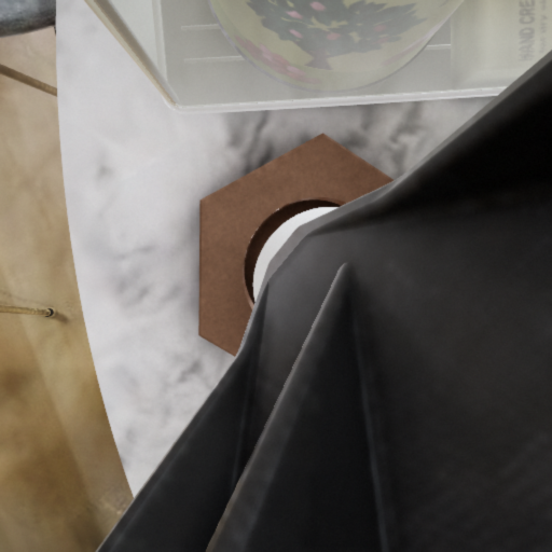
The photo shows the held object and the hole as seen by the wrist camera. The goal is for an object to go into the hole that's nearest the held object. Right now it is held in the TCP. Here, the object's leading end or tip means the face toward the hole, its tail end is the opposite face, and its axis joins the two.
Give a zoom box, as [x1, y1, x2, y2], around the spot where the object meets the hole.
[160, 110, 450, 400]
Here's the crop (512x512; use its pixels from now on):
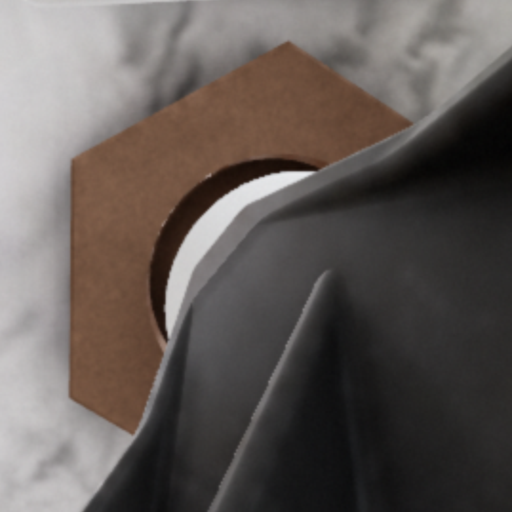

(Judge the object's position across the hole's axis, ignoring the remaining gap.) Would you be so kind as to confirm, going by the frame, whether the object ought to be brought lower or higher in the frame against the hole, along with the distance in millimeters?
Higher, 0.8 mm

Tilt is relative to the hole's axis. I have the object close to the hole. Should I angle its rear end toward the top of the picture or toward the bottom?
Top

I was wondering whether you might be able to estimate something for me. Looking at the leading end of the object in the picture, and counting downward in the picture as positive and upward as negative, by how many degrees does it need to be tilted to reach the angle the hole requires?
+7°

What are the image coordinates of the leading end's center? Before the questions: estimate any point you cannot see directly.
(288, 299)

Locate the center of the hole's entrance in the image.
(277, 287)

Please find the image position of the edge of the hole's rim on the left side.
(145, 287)

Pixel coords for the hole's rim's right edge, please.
(408, 286)

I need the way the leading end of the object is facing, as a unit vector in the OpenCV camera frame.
[-0.23, -0.23, 0.94]

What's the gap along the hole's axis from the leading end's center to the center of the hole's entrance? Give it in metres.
Unclear when looking along the axis: probably 0.0060 to 0.0200 m. A side view would help.

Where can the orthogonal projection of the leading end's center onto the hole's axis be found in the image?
(287, 294)

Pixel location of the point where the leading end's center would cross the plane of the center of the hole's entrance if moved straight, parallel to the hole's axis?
(279, 291)

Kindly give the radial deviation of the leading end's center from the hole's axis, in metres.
0.0009 m

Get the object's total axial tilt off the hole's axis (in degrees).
14°
